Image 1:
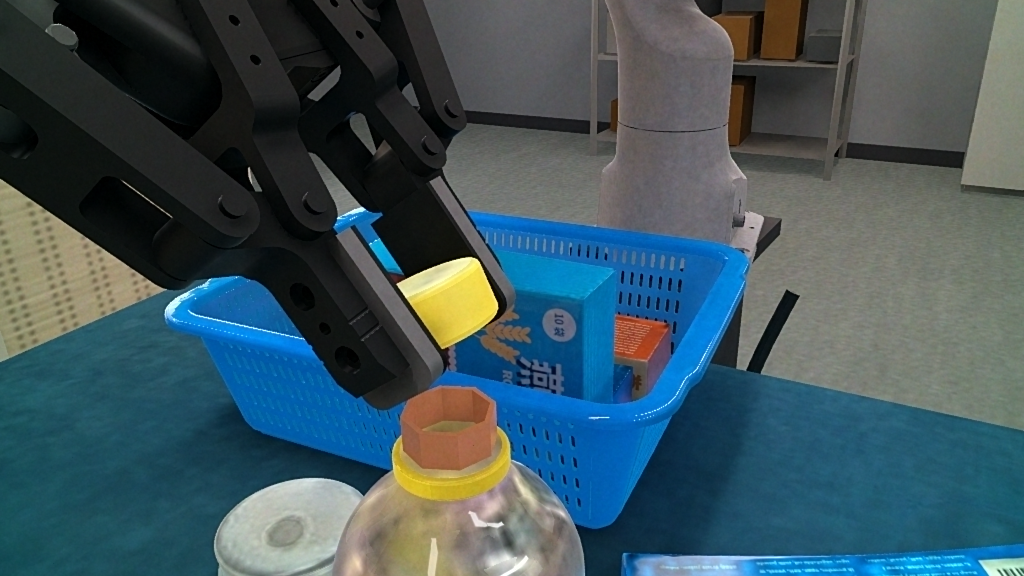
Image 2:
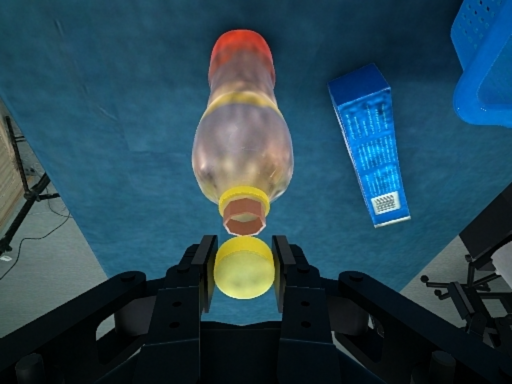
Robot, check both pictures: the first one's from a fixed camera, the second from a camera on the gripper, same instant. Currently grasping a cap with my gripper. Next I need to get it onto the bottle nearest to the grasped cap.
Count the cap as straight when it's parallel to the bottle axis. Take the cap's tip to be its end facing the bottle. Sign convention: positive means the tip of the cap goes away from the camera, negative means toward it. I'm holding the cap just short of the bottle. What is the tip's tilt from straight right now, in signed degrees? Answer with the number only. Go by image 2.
24
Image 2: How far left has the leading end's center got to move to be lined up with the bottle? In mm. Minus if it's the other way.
-0.4
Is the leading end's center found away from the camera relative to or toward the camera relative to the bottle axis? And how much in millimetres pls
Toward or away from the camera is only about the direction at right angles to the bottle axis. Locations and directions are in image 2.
Away, 0.3 mm
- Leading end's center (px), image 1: (443, 333)
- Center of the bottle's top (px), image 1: (448, 409)
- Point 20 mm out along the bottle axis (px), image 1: (443, 337)
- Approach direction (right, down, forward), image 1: [0.03, 0.92, 0.40]
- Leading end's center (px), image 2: (244, 259)
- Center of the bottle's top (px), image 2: (244, 225)
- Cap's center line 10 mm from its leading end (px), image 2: (244, 271)
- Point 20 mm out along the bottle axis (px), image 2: (245, 256)
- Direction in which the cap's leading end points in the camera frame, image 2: [-0.04, -0.41, 0.91]
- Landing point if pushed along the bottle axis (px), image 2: (243, 225)
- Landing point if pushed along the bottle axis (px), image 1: (448, 410)
